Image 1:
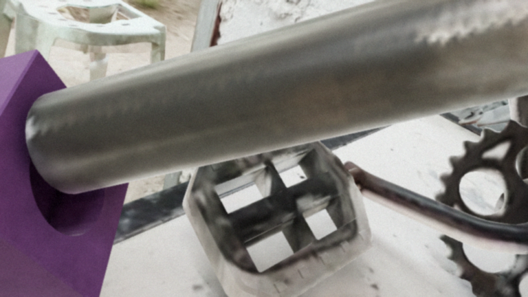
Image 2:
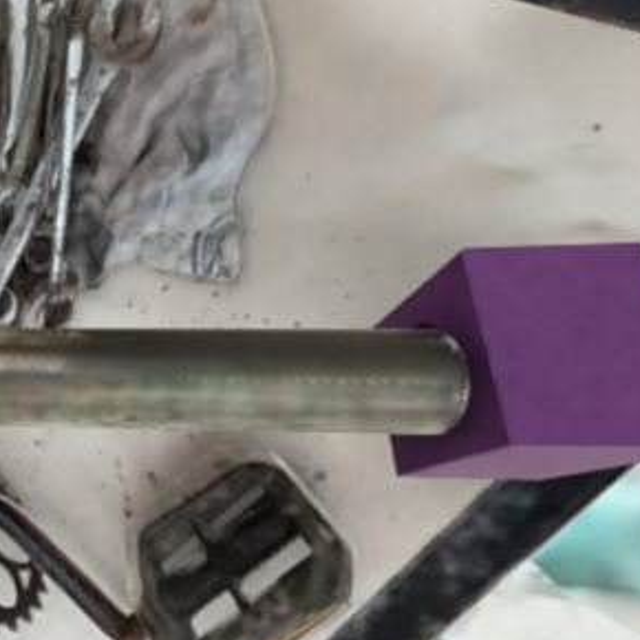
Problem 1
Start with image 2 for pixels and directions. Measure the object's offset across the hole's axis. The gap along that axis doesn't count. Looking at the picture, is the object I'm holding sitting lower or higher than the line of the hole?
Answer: lower

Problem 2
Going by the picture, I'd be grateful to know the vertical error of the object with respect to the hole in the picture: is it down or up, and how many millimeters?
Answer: Down, 0.7 mm

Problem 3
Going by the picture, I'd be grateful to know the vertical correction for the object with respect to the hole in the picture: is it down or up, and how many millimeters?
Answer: Up, 0.7 mm

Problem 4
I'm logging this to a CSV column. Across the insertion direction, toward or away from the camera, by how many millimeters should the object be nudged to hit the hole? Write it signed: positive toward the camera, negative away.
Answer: -10.6

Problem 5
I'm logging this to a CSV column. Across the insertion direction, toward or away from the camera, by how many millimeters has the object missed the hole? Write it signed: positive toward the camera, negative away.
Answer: 10.6

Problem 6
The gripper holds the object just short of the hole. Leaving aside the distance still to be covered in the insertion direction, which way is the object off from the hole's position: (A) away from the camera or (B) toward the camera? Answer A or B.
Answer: B

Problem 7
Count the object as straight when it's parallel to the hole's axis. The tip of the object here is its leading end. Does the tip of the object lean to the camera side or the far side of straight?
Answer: It leans to the far side, by 3°.
